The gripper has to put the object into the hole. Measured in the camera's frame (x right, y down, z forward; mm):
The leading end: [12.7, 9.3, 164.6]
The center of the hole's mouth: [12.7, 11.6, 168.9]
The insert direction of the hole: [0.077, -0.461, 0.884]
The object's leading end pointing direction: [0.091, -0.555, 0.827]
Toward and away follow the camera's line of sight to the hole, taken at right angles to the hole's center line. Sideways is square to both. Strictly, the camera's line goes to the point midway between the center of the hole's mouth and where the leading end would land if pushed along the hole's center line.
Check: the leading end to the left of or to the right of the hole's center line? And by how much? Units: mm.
0.3 mm right

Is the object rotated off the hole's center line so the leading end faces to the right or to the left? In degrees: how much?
1° right

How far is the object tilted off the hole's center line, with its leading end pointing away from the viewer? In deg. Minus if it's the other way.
-6

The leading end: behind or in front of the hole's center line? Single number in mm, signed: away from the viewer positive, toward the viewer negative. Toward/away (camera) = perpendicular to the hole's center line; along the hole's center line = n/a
-4.0
